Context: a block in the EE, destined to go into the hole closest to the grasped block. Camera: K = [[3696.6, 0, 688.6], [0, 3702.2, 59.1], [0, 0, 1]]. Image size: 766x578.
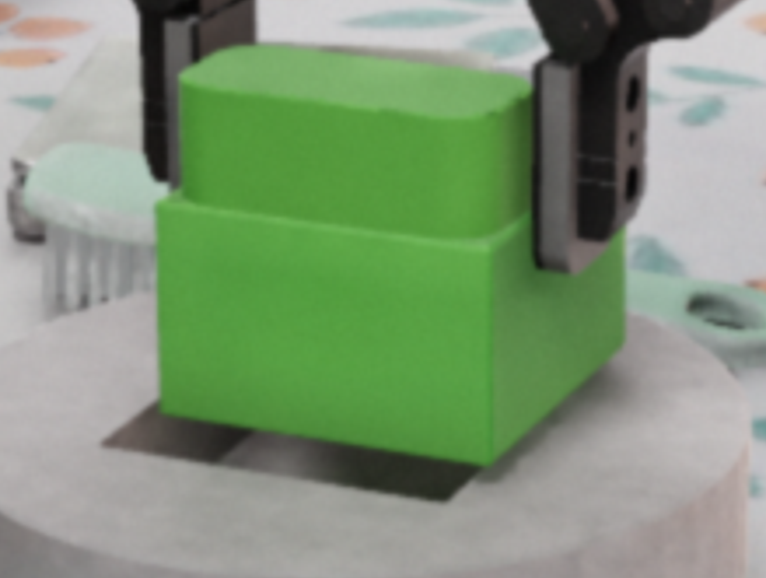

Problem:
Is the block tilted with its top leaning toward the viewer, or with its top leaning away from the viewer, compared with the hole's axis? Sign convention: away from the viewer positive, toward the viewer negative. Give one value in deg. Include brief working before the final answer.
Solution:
Bottom at [398, 379]
50 mm back along its center line: [397, 107]
If it were straight, that would be at [398, 109]
The difference has a component of 1.3 px away from the viewer
At about 1.75 px/mm, that's 1.3 / 1.75 = 0.7 mm
Its top leans asin(0.7 / 50) = 1° that way, so its bottom points toward the viewer
=> 1
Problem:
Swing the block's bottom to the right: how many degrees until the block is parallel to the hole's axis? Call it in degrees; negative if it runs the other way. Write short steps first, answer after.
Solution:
Bottom at [398, 379]
50 mm back along its center line: [397, 107]
If it were straight, that would be at [398, 109]
The difference has a component of 0.9 px to the left
At about 5.81 px/mm, that's 0.9 / 5.81 = 0.2 mm
Its top leans asin(0.2 / 50) = 0° that way
=> 0
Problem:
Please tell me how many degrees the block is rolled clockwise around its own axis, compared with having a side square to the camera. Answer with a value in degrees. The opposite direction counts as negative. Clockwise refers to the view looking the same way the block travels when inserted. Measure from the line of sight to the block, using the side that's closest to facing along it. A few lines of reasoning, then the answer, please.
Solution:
Across its bottom, its midline runs from [240, 355] to [561, 404]
Square to the camera, that would run from [221, 381] to [574, 377]
So it's rolled about 25° clockwise
=> 25
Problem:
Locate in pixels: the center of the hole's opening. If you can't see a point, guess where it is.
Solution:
[348, 406]
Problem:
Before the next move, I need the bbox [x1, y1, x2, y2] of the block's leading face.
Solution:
[157, 300, 626, 468]
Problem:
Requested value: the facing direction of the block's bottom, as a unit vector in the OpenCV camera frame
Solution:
[-0.02, 0.96, 0.27]
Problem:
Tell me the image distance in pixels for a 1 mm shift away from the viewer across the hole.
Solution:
2.2
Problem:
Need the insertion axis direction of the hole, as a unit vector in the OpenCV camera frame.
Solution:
[-0.02, 0.96, 0.29]
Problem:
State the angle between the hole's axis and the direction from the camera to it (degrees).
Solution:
68
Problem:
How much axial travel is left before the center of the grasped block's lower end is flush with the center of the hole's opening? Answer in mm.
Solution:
3.4 mm
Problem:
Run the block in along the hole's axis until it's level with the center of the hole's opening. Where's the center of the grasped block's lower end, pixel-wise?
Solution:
[398, 397]
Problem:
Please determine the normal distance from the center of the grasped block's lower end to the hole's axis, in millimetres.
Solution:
9.6
